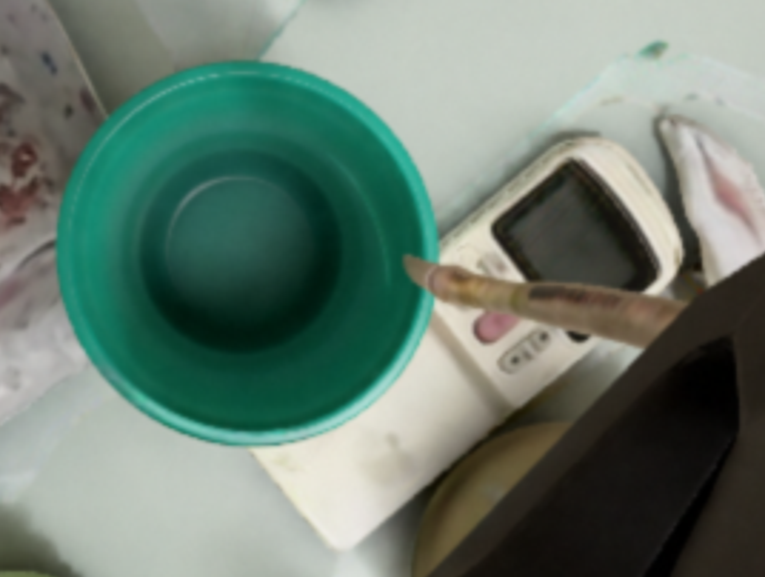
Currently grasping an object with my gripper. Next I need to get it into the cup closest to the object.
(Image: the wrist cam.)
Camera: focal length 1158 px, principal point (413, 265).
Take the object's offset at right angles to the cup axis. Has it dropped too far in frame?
Yes

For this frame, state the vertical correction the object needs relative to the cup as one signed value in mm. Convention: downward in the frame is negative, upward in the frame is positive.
+2.2 mm

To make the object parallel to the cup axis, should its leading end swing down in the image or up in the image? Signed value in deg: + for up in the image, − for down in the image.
-1

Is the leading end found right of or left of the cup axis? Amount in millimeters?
Right, 33.9 mm

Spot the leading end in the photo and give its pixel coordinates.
(408, 265)

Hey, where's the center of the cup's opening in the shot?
(251, 255)

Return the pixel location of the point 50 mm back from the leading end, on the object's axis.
(449, 277)

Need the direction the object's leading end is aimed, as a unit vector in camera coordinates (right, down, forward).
[-0.15, -0.04, 0.99]

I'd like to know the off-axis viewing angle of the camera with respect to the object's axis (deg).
9 deg

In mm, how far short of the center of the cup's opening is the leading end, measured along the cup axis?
Unclear when looking along the axis: roughly 0 to 27 mm. A look from the side would settle it.

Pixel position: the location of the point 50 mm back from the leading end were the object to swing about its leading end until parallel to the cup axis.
(449, 272)

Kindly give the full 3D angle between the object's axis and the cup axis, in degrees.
1 deg
